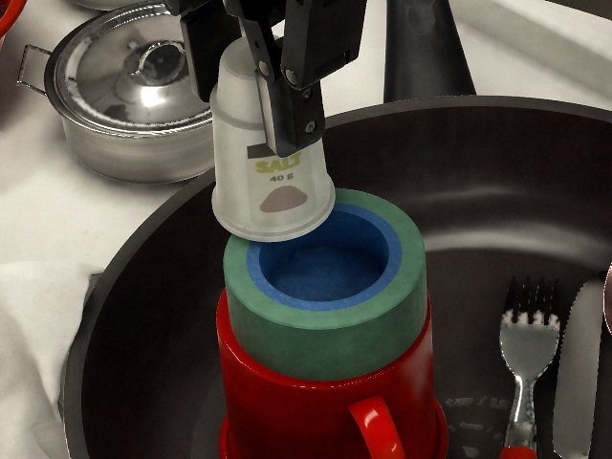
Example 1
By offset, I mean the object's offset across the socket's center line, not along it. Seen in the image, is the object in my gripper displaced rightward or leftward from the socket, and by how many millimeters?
Leftward, 16.8 mm
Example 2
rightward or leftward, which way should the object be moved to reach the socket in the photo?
rightward
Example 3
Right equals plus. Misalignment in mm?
-16.8 mm
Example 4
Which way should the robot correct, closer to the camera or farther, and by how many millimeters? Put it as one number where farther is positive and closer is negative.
-30.8 mm
